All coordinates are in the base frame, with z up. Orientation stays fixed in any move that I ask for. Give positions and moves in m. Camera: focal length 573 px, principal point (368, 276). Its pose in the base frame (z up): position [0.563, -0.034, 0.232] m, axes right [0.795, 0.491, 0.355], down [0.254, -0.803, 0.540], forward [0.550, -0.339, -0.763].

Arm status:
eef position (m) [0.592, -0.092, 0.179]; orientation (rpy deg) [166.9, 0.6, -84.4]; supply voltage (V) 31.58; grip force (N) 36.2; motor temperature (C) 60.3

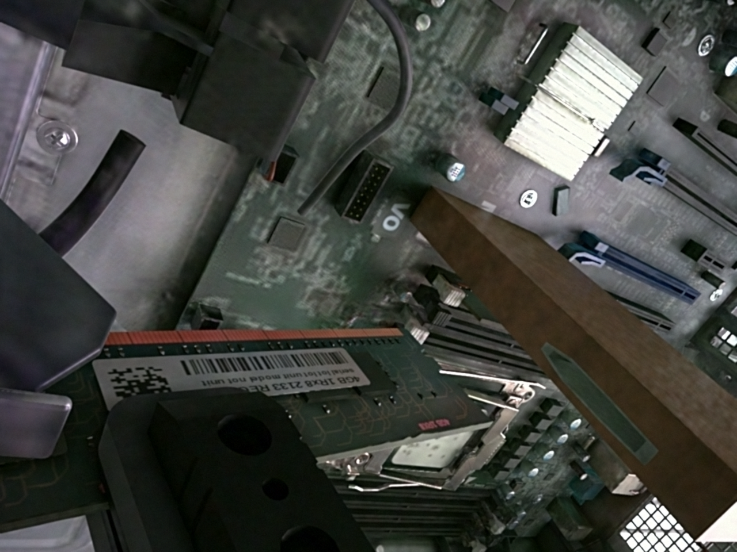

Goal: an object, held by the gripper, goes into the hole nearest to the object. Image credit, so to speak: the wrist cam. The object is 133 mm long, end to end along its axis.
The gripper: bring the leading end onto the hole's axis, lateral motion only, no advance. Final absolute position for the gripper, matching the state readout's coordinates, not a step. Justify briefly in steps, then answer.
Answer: Now at [0.592, -0.092, 0.179]
Move by [0.000, 0.009, 0.009]
x: 0.592 + 0.000 = 0.592
y: -0.092 + 0.009 = -0.083
z: 0.179 + 0.009 = 0.188
Answer: [0.592, -0.083, 0.188]
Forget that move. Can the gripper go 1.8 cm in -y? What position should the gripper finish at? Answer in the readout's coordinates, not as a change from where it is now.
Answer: [0.592, -0.110, 0.179]
